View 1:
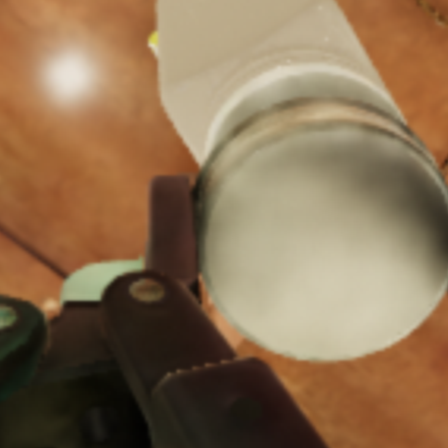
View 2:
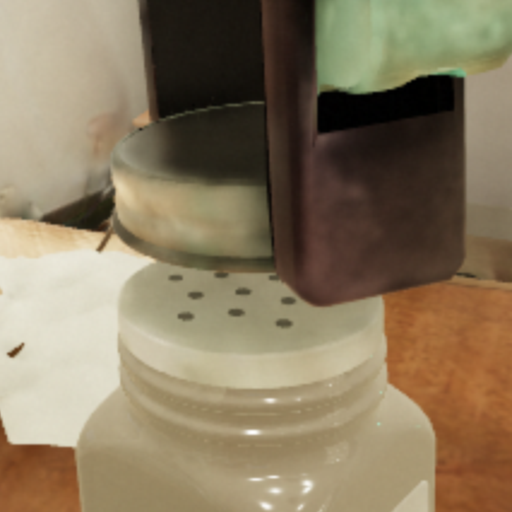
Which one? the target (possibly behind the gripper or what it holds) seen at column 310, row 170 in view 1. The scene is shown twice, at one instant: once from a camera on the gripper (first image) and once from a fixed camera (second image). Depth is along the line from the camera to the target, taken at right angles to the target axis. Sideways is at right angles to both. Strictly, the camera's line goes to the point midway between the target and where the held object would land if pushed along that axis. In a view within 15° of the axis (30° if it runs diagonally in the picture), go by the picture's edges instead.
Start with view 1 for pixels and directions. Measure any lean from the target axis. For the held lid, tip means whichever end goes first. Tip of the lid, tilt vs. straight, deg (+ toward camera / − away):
-2°
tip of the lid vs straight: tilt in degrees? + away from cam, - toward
+2°
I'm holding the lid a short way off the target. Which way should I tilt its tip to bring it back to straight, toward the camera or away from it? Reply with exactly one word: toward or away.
toward
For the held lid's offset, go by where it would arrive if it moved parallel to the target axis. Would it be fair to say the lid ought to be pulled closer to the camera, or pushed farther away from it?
pulled
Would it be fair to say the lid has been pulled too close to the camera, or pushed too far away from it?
pushed
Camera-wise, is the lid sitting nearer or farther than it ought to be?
farther
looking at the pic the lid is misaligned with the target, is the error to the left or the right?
to the left
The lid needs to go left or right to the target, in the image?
Right
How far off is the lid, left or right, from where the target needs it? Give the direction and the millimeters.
2.1 mm left
